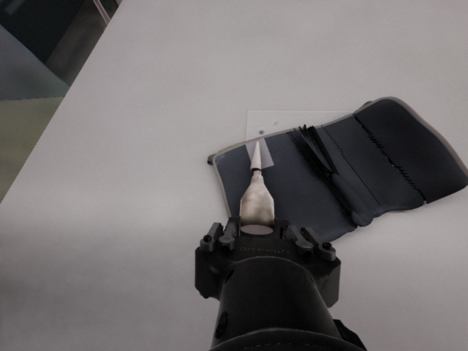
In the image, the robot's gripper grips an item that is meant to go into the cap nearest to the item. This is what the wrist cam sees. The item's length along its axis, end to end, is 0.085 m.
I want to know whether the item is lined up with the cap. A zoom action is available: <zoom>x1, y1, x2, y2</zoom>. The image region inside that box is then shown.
<zoom>220, 140, 320, 240</zoom>
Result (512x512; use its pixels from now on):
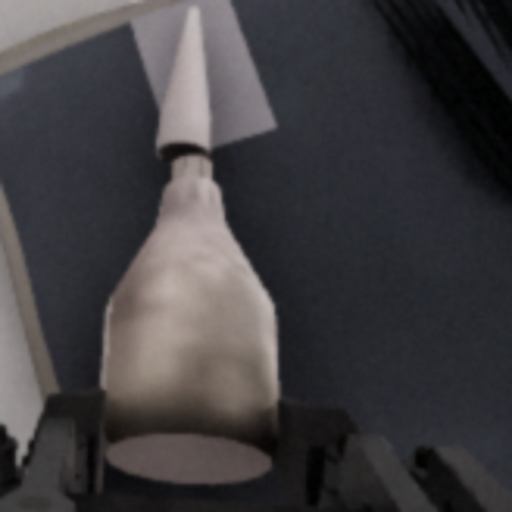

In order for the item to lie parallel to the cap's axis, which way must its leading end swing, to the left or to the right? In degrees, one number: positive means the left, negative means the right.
-3

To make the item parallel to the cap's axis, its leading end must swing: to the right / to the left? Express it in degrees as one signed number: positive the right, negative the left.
+3

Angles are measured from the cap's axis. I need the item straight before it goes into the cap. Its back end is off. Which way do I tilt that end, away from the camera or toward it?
Away from the camera.

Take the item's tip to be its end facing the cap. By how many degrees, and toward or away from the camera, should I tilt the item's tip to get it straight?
8 degrees, toward the camera.
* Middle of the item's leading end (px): (192, 166)
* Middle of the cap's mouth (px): (182, 153)
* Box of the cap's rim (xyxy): [159, 142, 205, 164]
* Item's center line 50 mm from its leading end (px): (189, 324)
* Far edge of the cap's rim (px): (182, 164)
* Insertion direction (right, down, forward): [0.12, -0.90, 0.43]
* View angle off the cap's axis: 62°
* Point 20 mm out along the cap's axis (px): (177, 216)
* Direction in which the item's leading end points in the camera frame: [0.09, -0.83, 0.55]
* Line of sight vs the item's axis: 55°
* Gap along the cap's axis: 2.6 mm
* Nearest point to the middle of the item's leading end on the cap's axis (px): (182, 161)
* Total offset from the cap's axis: 4.0 mm
